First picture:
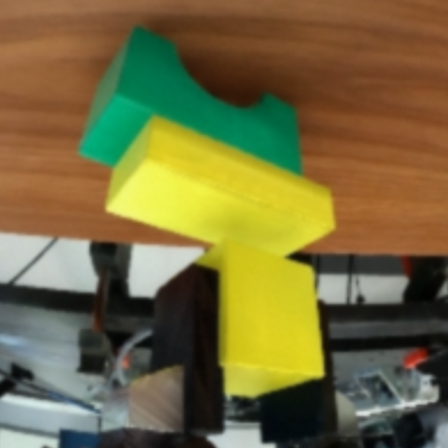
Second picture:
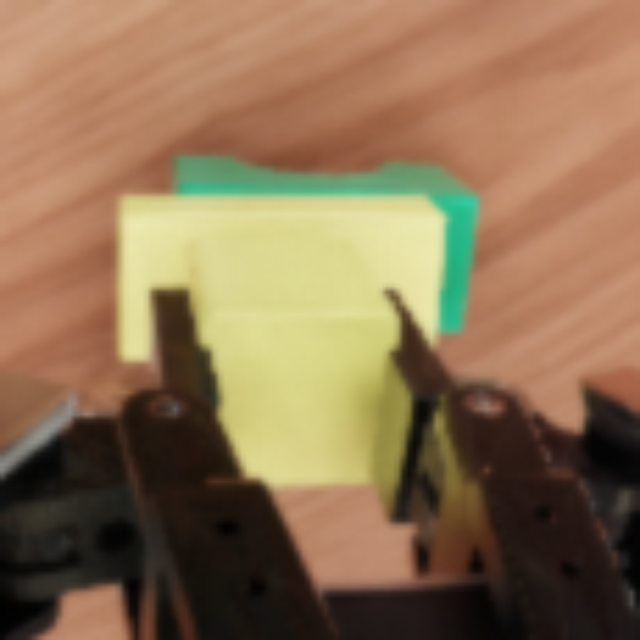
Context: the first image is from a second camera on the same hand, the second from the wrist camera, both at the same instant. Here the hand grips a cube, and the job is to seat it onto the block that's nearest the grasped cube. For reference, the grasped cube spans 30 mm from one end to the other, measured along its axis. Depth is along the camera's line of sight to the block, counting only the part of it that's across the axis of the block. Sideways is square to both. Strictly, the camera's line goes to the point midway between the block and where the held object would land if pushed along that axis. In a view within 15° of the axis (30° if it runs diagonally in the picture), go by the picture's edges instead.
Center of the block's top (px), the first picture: [223, 221]
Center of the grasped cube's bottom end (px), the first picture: [238, 274]
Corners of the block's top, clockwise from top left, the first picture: [144, 158], [337, 230], [275, 263], [103, 211]
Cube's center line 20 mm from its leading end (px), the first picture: [241, 345]
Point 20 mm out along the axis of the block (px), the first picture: [221, 289]
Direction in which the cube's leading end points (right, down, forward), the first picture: [-0.03, -0.79, 0.61]
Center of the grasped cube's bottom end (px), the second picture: [264, 317]
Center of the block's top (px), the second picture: [284, 289]
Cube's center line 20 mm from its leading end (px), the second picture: [282, 372]
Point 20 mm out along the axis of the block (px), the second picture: [300, 329]
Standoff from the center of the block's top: 14.5 mm
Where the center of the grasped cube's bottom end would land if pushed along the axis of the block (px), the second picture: [254, 289]
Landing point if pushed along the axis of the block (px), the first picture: [239, 227]
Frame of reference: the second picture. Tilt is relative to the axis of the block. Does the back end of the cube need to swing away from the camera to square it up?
No
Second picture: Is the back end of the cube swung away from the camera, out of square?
Yes
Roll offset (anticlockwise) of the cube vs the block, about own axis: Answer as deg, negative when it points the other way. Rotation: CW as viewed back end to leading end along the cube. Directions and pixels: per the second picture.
-0.9
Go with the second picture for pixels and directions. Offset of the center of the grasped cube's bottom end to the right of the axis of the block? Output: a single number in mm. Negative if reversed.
-5.0
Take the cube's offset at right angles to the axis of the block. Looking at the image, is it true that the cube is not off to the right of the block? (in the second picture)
Yes
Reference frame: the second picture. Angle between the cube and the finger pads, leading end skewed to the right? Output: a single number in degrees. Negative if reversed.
0.3
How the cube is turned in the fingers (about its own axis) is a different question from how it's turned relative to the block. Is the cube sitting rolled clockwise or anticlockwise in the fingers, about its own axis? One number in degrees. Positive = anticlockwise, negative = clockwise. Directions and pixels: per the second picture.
0.2
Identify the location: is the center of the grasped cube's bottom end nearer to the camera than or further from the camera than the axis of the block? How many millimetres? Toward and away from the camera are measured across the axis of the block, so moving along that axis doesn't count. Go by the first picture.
Further, 3.1 mm
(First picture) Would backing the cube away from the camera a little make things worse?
Yes
